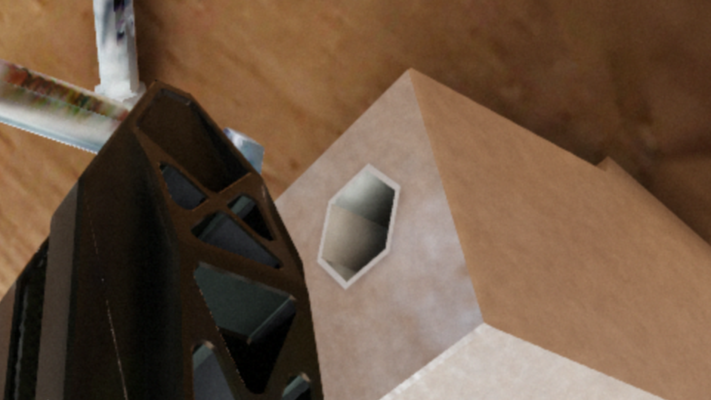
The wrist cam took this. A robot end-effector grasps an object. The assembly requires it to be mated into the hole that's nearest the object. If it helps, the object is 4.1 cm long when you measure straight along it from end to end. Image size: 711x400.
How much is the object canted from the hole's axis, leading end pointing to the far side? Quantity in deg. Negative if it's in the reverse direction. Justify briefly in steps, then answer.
Leading end at (242, 173)
30 mm back along its center line: (52, 107)
If it were straight, that would be at (53, 90)
The difference has a component of 5.3 px to the near side
At about 2.15 px/mm, that's 5.3 / 2.15 = 2.5 mm
Its back end leans asin(2.5 / 30) = 5° that way, so its leading end points to the far side
Answer: 5
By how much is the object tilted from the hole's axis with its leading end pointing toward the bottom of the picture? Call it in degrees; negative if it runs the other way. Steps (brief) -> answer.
Leading end at (242, 173)
30 mm back along its center line: (52, 107)
If it were straight, that would be at (53, 90)
The difference has a component of 16.4 px toward the bottom of the picture
At about 7.78 px/mm, that's 16.4 / 7.78 = 2.1 mm
Its back end leans asin(2.1 / 30) = 4° that way, so its leading end points toward the top of the picture
Answer: -4
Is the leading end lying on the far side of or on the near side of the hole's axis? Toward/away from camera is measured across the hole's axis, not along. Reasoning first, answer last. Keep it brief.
Leading end at (242, 173), hole at (357, 224)
Gap along the axis ≈ 19.8 mm
Pushed straight in, it lands at (350, 221)
Its miss has a component of 7.3 px to the far side
Scale that way ≈ 3.8 px/mm
Offset = 7.3 / 3.8 = 1.9 mm
Answer: far side
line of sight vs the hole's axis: 56°
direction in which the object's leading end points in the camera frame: [0.83, 0.29, 0.48]
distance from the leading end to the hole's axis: 1.9 mm
